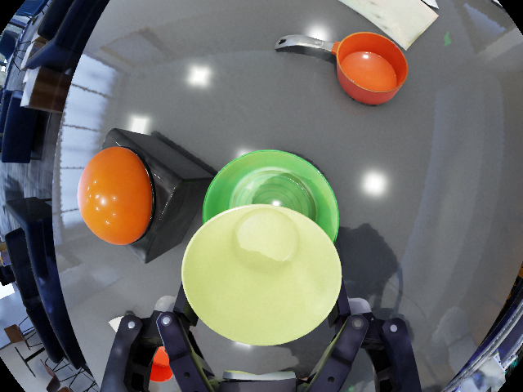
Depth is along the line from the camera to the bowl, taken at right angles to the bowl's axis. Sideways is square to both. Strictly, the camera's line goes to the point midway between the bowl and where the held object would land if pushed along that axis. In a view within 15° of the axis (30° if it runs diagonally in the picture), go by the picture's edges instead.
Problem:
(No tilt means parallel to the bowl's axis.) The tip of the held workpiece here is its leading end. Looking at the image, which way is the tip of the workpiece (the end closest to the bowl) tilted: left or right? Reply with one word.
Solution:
left

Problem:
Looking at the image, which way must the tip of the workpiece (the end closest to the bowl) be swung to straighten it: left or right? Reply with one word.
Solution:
right

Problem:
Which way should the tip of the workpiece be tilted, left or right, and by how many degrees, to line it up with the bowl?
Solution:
Right, 5 degrees

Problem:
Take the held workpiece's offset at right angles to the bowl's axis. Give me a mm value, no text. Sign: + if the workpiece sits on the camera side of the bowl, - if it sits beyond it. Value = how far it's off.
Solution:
-15.2

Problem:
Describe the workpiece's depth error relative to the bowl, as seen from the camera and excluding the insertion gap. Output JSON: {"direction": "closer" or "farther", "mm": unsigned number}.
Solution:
{"direction": "farther", "mm": 15.2}

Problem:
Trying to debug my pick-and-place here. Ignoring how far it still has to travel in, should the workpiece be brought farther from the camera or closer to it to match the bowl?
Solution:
Closer

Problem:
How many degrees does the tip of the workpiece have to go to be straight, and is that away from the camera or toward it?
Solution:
5°, toward the camera

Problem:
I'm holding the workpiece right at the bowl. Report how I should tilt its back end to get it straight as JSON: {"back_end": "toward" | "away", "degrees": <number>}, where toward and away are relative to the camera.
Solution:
{"back_end": "away", "degrees": 5}
